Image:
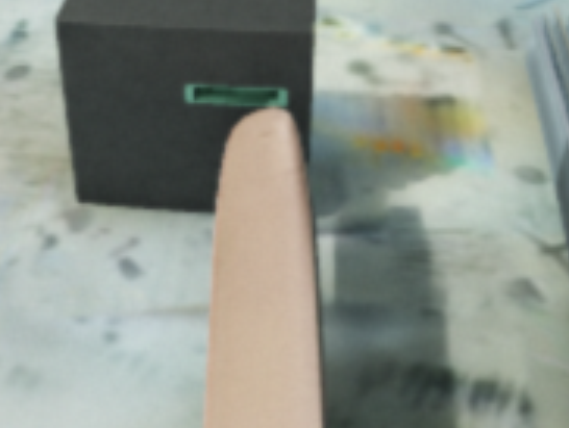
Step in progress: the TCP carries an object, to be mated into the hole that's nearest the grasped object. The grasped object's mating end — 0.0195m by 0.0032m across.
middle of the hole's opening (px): (236, 96)
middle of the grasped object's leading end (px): (262, 115)
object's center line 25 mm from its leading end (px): (264, 190)
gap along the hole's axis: 8 mm
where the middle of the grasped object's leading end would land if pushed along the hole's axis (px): (264, 95)
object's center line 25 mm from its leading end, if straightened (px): (253, 183)
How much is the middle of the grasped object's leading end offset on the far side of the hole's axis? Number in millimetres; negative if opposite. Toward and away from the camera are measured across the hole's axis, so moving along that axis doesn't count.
-1
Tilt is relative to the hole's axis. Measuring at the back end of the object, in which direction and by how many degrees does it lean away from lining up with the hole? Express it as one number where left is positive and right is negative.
-5.4°
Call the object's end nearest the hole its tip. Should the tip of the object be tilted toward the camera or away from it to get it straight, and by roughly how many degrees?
Away from the camera, 3.7°
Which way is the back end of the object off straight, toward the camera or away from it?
Away from the camera, by 3.7°.
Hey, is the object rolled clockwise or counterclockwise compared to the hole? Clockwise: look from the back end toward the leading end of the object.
counterclockwise
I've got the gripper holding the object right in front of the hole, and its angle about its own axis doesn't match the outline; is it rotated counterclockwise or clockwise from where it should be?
It's rotated 21.7° counterclockwise from where it should be.
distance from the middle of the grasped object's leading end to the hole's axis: 7 mm
